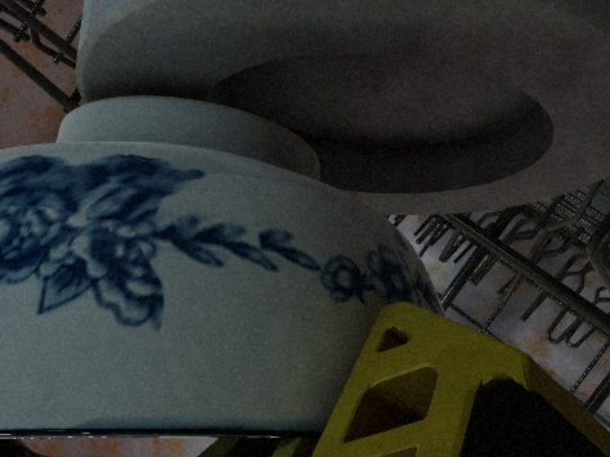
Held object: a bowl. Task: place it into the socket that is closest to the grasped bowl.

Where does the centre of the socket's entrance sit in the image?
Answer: (378, 140)
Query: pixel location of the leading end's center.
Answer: (197, 150)
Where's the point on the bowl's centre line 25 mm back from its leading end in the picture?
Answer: (185, 271)
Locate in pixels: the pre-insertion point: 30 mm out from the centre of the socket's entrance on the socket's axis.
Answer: (371, 287)
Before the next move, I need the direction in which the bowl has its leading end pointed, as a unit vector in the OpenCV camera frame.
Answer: [0.03, -0.98, 0.20]
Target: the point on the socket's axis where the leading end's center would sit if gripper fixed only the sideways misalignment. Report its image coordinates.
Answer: (377, 155)
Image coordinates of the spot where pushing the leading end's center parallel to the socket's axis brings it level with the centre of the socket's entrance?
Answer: (198, 136)
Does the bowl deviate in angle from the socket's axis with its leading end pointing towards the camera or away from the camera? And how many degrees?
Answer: 1 deg away
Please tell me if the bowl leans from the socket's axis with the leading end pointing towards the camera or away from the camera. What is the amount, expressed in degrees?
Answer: 1 deg away
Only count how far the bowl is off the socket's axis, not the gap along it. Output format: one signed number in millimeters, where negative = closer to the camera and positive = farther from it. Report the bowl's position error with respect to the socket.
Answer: 8
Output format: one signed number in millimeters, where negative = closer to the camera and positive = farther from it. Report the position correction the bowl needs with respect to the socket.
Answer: -8
